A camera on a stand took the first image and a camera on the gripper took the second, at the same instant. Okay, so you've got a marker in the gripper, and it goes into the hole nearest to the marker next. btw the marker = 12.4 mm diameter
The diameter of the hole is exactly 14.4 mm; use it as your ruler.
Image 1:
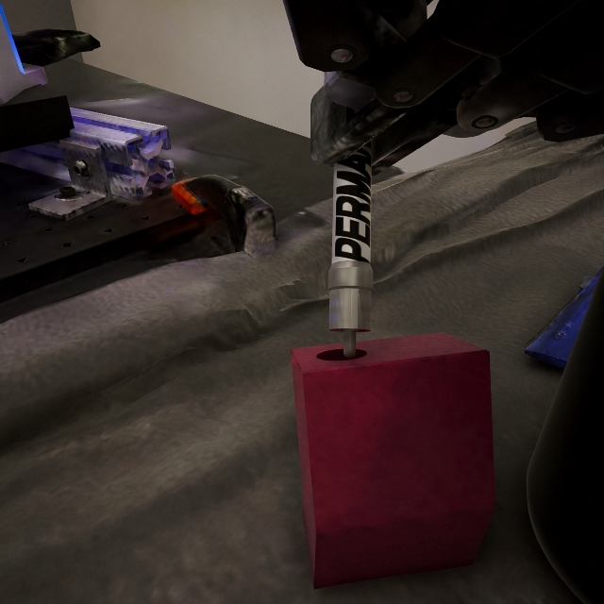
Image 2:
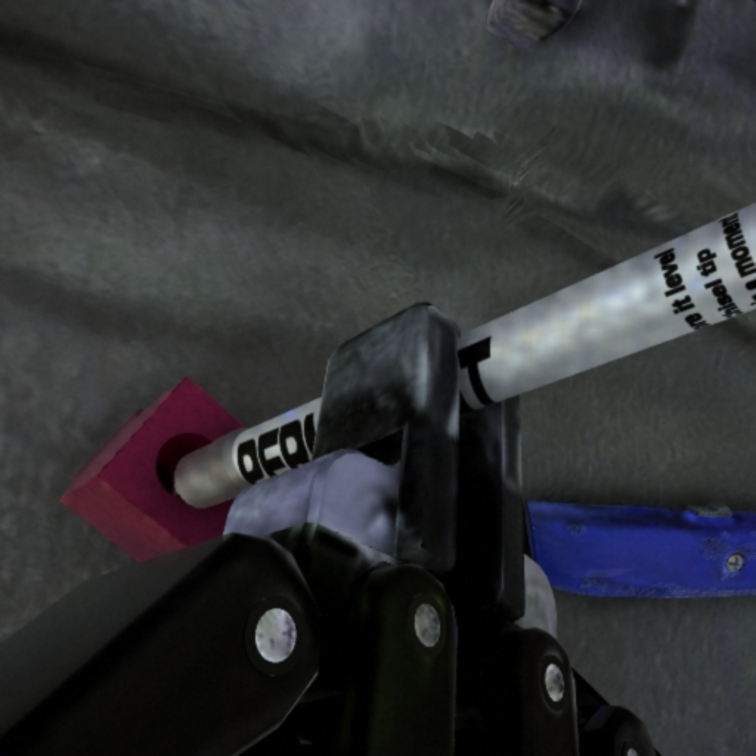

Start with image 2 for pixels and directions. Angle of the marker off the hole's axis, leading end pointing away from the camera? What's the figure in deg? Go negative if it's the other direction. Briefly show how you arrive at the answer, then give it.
If it were straight, the marker would be seen about 18° from end-on
It's seen about 35° from end-on
Its back end leans 35 - 18 = 17° farther from the camera, so its leading end points closer to the camera
=> -17
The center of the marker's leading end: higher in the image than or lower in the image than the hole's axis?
Lower
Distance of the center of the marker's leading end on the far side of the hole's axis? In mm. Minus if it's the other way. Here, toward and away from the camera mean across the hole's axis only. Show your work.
Image 2: leading end at (178, 488), hole at (190, 466)
Image 1: leading end at (349, 358), hole at (341, 354)
Let g be the gap along the axis, d the offset away from image 2's camera, and s the offset downward in image 2
s ≈ 3.3 mm
In image 2 it looks -4.0 mm out along the axis: 0.34 g + 0.94 d - 0.03 s = -4.0
In image 1 it looks -1.1 mm out along the axis: 0.97 g + 0.22 d - 0.06 s = -1.1
Solving: g = 0.0 mm, d = -4.2 mm
=> -4.2
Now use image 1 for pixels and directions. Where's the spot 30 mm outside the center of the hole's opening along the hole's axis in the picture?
(333, 248)
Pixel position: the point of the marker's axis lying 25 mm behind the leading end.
(350, 268)
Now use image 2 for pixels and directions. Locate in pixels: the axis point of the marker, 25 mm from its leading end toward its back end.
(253, 458)
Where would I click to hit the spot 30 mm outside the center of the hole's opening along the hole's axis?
(244, 439)
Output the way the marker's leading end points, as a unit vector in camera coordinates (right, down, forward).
[-0.73, 0.32, 0.60]
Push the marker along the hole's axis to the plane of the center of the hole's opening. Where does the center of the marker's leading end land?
(178, 488)
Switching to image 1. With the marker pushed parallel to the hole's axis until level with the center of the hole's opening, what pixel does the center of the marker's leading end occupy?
(349, 358)
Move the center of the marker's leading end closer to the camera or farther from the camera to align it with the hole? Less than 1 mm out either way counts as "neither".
Farther
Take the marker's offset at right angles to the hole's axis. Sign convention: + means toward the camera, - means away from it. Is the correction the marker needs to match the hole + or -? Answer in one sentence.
The correction is -.
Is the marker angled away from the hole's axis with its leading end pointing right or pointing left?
Left
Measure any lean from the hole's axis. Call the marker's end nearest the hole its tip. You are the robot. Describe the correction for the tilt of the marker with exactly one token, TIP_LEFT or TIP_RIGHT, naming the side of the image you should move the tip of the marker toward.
TIP_RIGHT
